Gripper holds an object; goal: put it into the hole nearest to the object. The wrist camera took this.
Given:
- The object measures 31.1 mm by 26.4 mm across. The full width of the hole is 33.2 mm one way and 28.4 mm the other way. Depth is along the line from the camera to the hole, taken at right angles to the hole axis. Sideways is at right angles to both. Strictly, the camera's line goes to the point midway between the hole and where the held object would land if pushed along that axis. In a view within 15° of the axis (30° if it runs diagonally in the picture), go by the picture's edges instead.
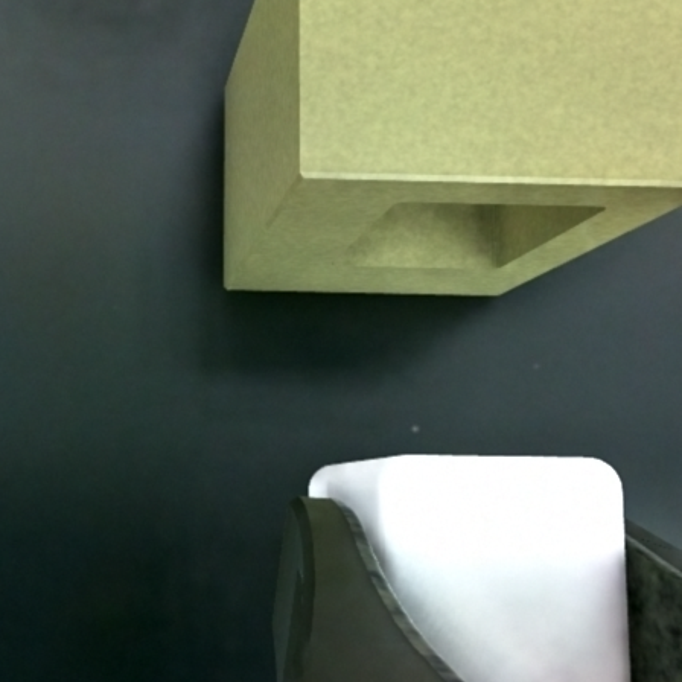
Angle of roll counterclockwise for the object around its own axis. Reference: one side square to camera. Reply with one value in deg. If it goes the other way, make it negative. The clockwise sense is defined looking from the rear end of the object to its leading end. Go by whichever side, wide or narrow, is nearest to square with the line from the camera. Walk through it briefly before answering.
Across its leading end, its midline runs from (343, 460) to (545, 463)
Square to the camera, that would run from (339, 462) to (558, 461)
So it's rolled about 22° clockwise
Answer: -22
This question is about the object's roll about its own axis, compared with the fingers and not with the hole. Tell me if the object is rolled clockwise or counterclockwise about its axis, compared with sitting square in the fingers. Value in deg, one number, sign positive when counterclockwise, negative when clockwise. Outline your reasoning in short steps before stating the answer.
Across its leading end, its midline runs from (343, 460) to (545, 463)
Square in the fingers, that would run from (343, 460) to (546, 463)
So it's rolled about 1° clockwise
Answer: -1
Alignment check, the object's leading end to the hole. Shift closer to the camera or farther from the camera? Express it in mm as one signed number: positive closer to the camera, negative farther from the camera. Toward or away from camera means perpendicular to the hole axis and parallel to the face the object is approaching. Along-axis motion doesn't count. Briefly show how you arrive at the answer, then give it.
Leading end at (444, 462), hole at (453, 239)
Gap along the axis ≈ 34.3 mm
Pushed straight in, it lands at (439, 191)
Its miss has a component of 48.8 px closer to the camera
Scale that way ≈ 2.11 px/mm
Offset = 48.8 / 2.11 = 23.1 mm
Answer: -23.1
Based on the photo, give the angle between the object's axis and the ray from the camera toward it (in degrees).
88°
